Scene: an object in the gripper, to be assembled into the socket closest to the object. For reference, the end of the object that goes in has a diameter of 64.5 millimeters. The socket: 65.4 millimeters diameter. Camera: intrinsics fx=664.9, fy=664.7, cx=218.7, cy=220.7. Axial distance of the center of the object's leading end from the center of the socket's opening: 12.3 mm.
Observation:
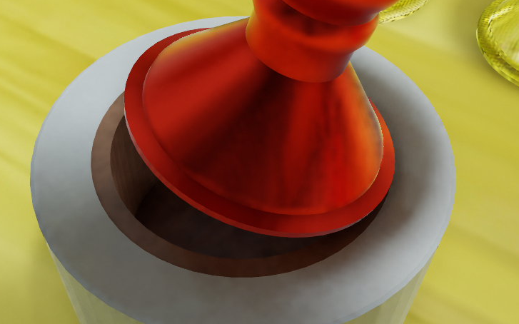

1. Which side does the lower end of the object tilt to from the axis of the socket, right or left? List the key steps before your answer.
Lower end at [261, 124]
30 mm back along its center line: [309, 17]
If it were straight, that would be at [267, 17]
The difference has a component of 42.6 px right
At about 5.12 px/mm, that's 42.6 / 5.12 = 8.3 mm
Its tail end leans asin(8.3 / 30) = 16° that way, so its lower end points left
Final answer: left
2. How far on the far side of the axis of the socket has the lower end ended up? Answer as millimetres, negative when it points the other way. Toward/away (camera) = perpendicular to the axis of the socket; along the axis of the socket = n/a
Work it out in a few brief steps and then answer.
Lower end at [261, 124], socket at [241, 147]
Gap along the axis ≈ 12.3 mm
Pushed straight in, it lands at [260, 159]
Its miss has a component of 11.0 px towards the camera
Scale that way ≈ 3.05 px/mm
Offset = 11.0 / 3.05 = 3.6 mm
Final answer: -3.6
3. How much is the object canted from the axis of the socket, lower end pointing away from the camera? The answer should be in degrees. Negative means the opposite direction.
-3
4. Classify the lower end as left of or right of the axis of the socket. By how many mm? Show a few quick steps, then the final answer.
Lower end at [261, 124], socket at [241, 147]
Gap along the axis ≈ 12.3 mm
Pushed straight in, it lands at [260, 159]
Its miss has a component of 19.4 px right
Scale that way ≈ 4.03 px/mm
Offset = 19.4 / 4.03 = 4.8 mm
Final answer: right, 4.8 mm
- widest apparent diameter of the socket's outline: 263 px
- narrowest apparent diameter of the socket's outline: 198 px
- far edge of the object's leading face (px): [261, 39]
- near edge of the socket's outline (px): [236, 258]
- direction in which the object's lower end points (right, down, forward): [-0.26, 0.59, 0.76]
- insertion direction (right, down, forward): [0.02, 0.58, 0.82]
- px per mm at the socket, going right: 4.0
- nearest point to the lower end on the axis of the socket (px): [241, 112]
